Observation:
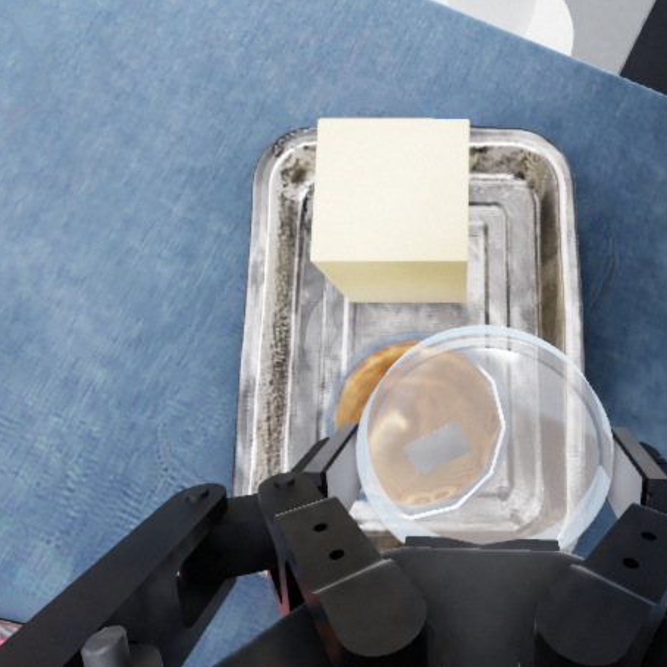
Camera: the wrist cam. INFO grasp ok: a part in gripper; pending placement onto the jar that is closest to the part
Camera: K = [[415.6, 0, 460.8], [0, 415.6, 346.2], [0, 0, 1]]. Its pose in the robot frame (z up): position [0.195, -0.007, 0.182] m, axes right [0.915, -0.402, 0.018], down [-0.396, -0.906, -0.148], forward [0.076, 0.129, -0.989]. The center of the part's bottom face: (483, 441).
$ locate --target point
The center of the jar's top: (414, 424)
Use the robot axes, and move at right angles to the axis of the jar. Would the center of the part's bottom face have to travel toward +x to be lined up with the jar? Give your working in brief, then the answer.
Move to the right ≈ -26.8 mm, along [0.92, -0.40, 0.00]
Move toward the bottom of the picture ≈ -5.2 mm, along [-0.40, -0.92, 0.00]
x: -26.8 × 0.92 + -5.2 × -0.4 = -22.6 mm
=> No
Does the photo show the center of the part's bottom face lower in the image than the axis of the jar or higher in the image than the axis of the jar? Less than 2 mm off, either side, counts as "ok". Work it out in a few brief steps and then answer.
Leading end at (483, 441), jar at (414, 424)
Gap along the axis ≈ 26.7 mm
Pushed straight on, it lands at (478, 436)
Its miss has a component of 12.6 px toward the bottom of the picture
Scale that way ≈ 2.43 px/mm
Offset = 12.6 / 2.43 = 5.2 mm
=> Lower
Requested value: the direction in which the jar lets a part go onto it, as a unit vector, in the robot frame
[0.00, 0.00, -1.00]
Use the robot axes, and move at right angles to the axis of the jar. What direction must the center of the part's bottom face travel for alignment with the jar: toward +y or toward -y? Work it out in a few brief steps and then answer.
Move to the right ≈ -26.8 mm, along [0.92, -0.40, 0.00]
Move toward the bottom of the picture ≈ -5.2 mm, along [-0.40, -0.92, 0.00]
y: -26.8 × -0.4 + -5.2 × -0.92 = 15.5 mm
=> +y
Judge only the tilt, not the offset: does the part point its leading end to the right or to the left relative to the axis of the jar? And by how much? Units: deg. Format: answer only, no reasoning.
5 degrees right
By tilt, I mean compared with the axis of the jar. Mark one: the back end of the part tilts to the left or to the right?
left
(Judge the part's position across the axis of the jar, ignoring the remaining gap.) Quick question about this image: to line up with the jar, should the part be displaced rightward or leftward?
It should be displaced leftward.
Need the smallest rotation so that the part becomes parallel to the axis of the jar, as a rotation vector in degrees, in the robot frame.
[-17, 13, 0]
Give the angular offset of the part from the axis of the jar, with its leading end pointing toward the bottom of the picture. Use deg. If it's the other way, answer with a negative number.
-21
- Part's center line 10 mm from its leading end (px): (482, 454)
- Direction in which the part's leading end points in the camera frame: [0.06, -0.21, 0.97]
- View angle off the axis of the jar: 6 degrees
